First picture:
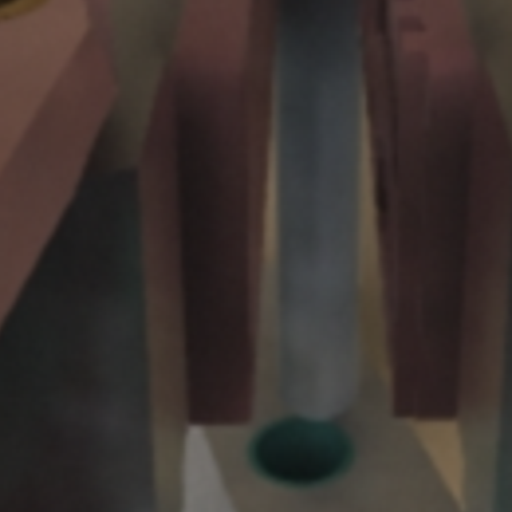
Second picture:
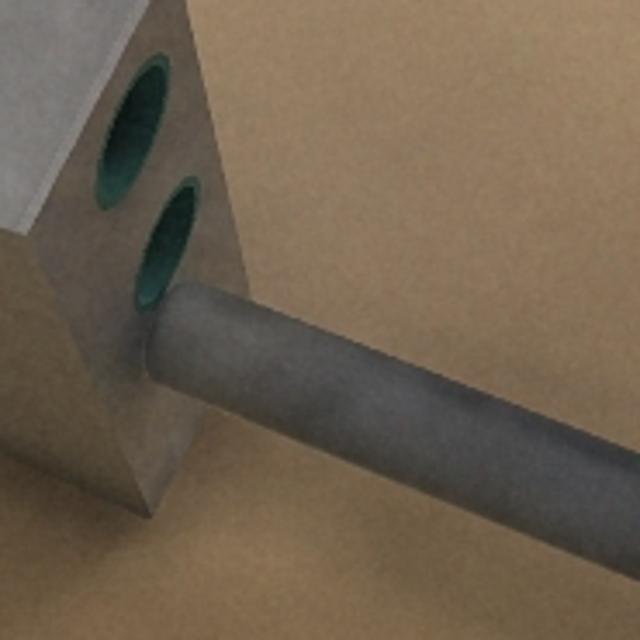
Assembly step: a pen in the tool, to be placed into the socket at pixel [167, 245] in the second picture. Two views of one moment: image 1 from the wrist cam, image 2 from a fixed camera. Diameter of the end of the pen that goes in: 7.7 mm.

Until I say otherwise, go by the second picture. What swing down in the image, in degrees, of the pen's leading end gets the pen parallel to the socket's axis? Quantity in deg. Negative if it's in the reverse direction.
-0.4
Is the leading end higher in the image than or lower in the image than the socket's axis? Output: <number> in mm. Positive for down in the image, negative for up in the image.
5
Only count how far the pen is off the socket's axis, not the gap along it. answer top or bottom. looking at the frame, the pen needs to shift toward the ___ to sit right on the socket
top
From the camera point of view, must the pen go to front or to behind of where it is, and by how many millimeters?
To front, 5 mm
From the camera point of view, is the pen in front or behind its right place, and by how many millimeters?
Behind, 5 mm
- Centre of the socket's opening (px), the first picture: (301, 451)
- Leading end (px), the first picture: (318, 400)
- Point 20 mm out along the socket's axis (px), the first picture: (303, 265)
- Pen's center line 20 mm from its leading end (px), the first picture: (318, 219)
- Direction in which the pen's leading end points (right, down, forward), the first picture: [-0.01, 0.92, 0.38]
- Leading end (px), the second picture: (160, 325)
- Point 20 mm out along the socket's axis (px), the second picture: (448, 356)
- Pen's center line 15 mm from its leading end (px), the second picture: (364, 407)
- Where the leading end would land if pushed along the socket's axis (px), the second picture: (154, 323)
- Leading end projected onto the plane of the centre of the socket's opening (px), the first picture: (318, 404)
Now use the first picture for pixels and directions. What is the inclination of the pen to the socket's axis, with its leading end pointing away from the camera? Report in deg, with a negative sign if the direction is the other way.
-0.3
